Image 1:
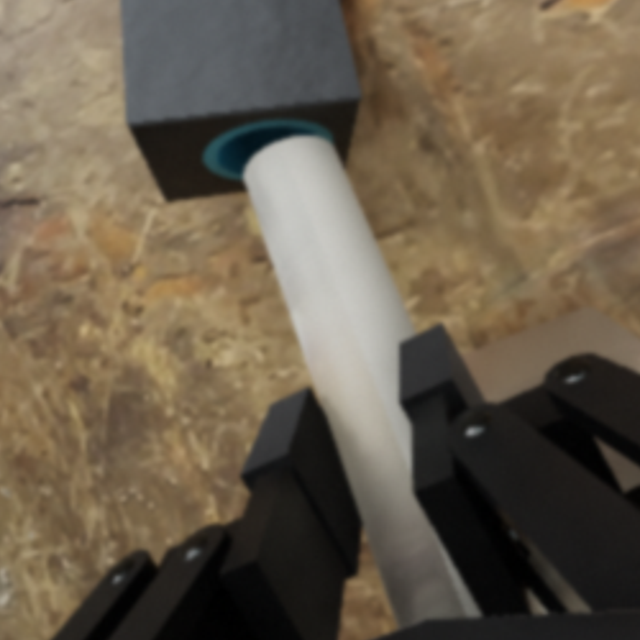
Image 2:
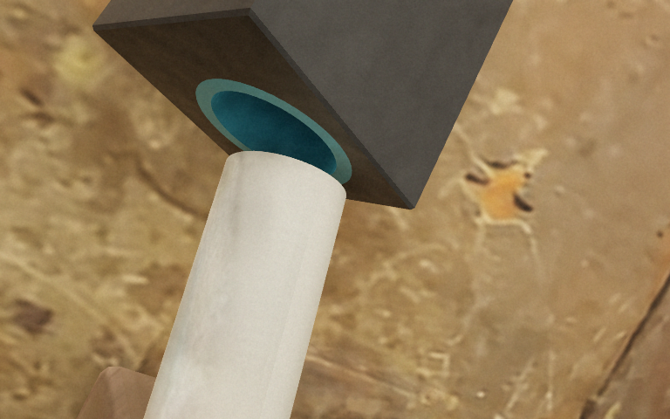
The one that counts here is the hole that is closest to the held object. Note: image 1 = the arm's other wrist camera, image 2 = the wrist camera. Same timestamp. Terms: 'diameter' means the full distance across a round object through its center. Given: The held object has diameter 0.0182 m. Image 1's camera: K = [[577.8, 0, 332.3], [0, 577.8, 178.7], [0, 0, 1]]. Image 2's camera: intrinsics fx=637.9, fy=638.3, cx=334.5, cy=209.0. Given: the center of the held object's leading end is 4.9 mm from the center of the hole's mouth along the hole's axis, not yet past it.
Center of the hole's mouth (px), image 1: [269, 152]
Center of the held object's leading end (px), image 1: [290, 164]
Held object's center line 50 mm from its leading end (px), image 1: [392, 429]
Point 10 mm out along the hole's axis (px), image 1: [276, 198]
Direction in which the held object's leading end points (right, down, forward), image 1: [-0.34, -0.80, 0.49]
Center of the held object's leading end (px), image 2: [286, 178]
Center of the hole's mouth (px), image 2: [273, 136]
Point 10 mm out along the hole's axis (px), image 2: [241, 192]
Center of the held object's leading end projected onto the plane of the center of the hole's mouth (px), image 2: [301, 151]
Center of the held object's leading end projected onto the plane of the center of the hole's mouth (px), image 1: [286, 142]
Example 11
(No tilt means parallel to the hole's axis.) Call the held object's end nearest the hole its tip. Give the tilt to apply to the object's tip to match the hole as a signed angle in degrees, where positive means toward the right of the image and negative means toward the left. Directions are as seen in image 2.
+12°
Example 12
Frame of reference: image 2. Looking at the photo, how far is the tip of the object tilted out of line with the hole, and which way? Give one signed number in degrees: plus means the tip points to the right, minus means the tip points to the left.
-12°
